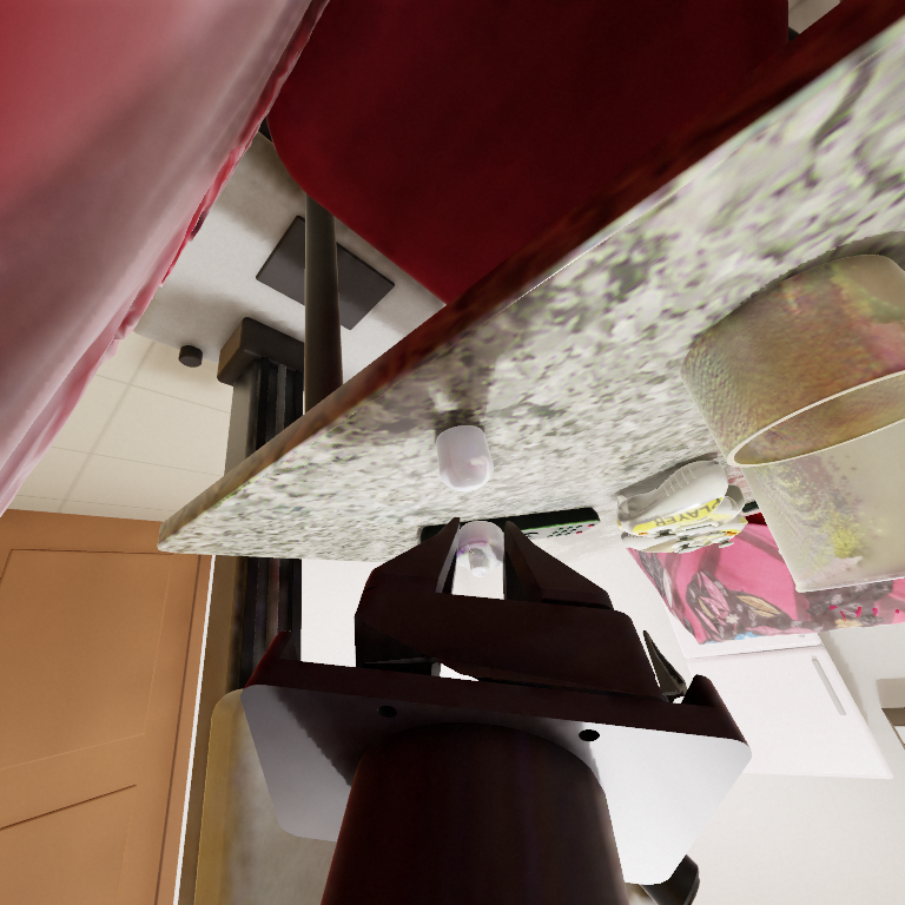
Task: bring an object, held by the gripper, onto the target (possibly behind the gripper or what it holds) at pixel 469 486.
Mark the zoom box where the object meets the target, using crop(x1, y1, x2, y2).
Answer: crop(420, 430, 560, 570)
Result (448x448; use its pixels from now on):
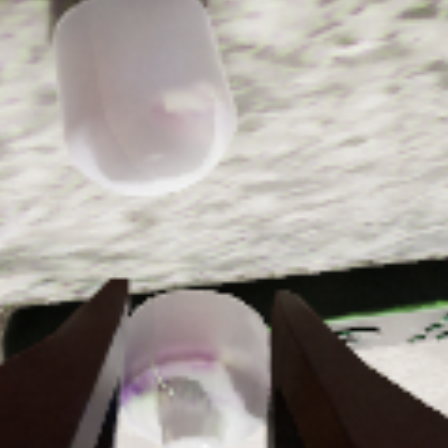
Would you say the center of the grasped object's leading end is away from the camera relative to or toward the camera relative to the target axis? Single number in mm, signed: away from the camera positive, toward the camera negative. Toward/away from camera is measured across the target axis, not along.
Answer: -5
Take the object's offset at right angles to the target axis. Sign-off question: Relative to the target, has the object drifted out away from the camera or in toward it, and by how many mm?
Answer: In toward the camera, 5 mm
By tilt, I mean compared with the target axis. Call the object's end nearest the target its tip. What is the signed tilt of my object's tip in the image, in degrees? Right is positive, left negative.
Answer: 10°
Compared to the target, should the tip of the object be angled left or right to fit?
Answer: Left.
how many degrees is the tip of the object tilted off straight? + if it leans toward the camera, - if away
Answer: -29°
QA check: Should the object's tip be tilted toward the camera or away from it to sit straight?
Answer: The tip should be tilted 29° toward the camera.
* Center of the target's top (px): (160, 181)
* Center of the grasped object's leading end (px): (196, 338)
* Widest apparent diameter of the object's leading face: 150 px
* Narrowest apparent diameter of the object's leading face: 99 px
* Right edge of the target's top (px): (211, 170)
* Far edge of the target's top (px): (164, 197)
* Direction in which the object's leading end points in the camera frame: [0.08, -0.60, 0.80]
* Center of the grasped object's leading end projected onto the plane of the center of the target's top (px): (161, 169)
